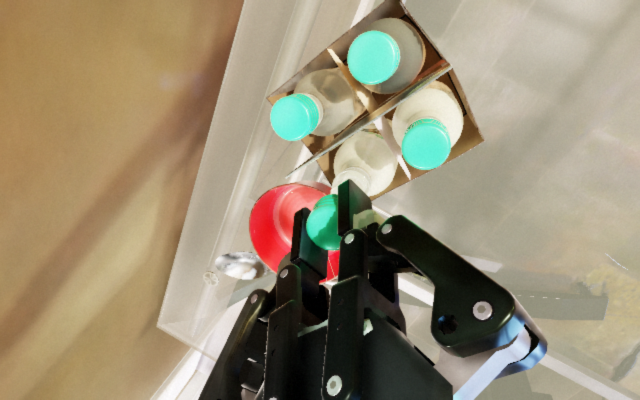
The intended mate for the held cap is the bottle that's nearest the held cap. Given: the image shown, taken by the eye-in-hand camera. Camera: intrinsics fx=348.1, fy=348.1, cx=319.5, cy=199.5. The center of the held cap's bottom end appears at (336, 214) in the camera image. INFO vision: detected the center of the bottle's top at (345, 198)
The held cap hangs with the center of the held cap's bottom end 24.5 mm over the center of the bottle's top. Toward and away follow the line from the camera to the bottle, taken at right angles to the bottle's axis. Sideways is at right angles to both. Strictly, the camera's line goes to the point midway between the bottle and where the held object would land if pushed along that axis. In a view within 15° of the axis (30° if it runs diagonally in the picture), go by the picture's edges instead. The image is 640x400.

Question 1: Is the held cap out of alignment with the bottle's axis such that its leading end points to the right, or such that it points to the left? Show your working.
Leading end at (336, 214)
10 mm back along its center line: (332, 223)
If it were straight, that would be at (331, 222)
The difference has a component of 1.3 px to the right
At about 1.93 px/mm, that's 1.3 / 1.93 = 0.7 mm
Its back end leans asin(0.7 / 10) = 4° that way, so its leading end points to the left
Answer: left
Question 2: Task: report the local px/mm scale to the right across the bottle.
1.6
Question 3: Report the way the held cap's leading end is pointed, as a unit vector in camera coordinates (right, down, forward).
[0.23, -0.42, 0.88]
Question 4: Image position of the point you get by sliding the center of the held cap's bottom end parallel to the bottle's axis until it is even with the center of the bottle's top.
(345, 198)
